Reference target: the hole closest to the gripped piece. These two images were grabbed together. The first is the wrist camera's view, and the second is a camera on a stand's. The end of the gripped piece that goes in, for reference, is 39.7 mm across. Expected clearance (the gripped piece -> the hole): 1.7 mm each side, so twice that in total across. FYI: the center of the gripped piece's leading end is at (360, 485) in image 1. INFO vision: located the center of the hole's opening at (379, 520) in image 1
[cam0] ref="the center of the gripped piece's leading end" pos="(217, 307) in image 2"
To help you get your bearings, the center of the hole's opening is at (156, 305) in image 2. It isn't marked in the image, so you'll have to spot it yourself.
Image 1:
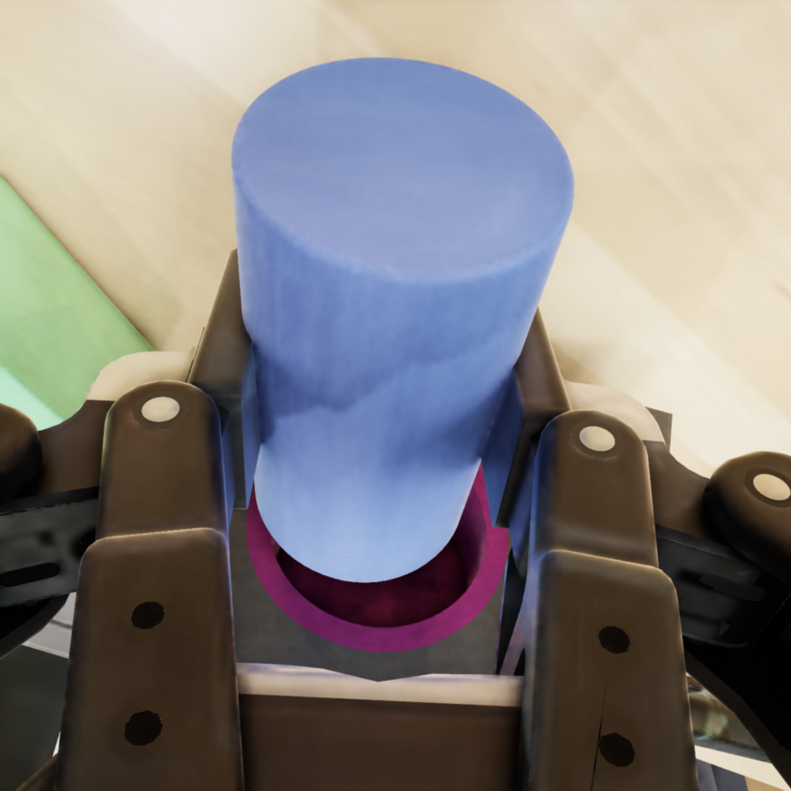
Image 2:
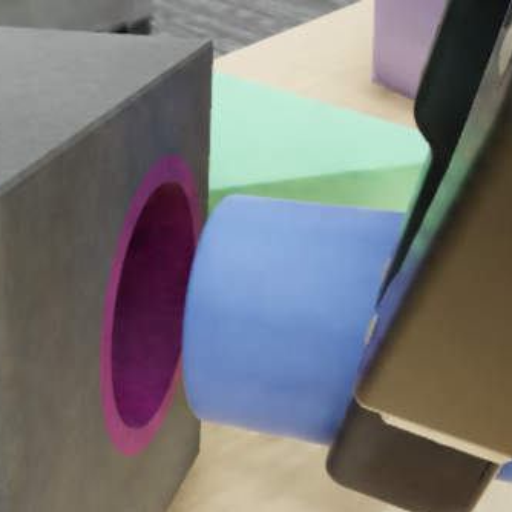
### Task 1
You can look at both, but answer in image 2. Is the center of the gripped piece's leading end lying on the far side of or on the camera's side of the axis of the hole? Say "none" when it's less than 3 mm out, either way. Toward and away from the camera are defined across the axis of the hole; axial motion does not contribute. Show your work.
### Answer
Image 2: leading end at (217, 307), hole at (156, 305)
Image 1: leading end at (360, 485), hole at (379, 520)
Let g be the gap along the axis, d the offset away from image 2's camera, and s the offset downward in image 2
s ≈ -1.3 mm
In image 2 it looks 10.2 mm out along the axis: 0.96 g + 0.29 d = 10.2
In image 1 it looks -4.5 mm across the axis (right is positive): -0.8 d + 0.6 s = -4.5
Solving: g = 9.2 mm, d = 4.6 mm
Answer: Far side

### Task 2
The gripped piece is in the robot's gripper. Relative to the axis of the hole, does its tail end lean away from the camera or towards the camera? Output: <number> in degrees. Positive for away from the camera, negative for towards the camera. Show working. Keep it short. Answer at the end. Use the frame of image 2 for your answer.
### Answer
Leading end at (217, 307)
20 mm back along its center line: (334, 323)
If it were straight, that would be at (334, 326)
The difference has a component of 0.7 px towards the camera
At about 0.79 px/mm, that's 0.7 / 0.79 = 0.9 mm
Its tail end leans asin(0.9 / 20) = 3° that way, so its leading end points away from the camera
Answer: -3

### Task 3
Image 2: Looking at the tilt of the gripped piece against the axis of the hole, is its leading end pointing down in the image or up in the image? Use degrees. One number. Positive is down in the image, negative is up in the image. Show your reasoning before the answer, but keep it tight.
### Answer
Leading end at (217, 307)
20 mm back along its center line: (334, 323)
If it were straight, that would be at (334, 326)
The difference has a component of 3.0 px up in the image
At about 6.11 px/mm, that's 3.0 / 6.11 = 0.5 mm
Its tail end leans asin(0.5 / 20) = 1° that way, so its leading end points down in the image
Answer: 1

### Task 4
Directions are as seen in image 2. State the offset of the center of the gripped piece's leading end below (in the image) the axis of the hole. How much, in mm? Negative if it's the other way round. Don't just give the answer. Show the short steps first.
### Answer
Leading end at (217, 307), hole at (156, 305)
Gap along the axis ≈ 9.3 mm
Pushed straight in, it lands at (165, 299)
Its miss has a component of 7.6 px up in the image
Scale that way ≈ 5.8 px/mm
Offset = 7.6 / 5.8 = 1.3 mm
Answer: -1.3

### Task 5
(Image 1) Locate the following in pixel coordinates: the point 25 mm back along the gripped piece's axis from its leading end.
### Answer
(370, 409)

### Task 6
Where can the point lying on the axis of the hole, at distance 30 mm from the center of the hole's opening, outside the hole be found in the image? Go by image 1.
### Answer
(392, 431)

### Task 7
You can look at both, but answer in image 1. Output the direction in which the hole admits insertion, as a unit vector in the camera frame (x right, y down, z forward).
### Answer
[-0.09, 0.62, 0.78]

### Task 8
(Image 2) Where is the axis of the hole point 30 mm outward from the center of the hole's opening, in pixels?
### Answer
(334, 334)

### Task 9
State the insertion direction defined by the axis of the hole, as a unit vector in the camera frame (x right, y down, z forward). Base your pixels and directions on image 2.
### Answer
[-0.92, -0.15, 0.37]

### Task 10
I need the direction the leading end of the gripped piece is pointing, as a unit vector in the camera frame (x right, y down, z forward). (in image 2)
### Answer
[-0.91, -0.12, 0.41]

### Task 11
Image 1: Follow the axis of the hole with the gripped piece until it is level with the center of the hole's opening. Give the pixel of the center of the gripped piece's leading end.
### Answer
(357, 510)

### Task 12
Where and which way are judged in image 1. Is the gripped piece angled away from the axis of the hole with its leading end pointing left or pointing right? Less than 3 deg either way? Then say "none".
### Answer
none

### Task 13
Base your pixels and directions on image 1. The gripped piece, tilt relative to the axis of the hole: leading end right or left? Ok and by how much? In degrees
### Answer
1 deg left

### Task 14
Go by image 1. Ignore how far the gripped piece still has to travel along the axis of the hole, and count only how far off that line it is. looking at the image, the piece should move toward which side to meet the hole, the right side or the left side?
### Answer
the right side

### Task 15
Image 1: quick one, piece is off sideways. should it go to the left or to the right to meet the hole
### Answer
to the right
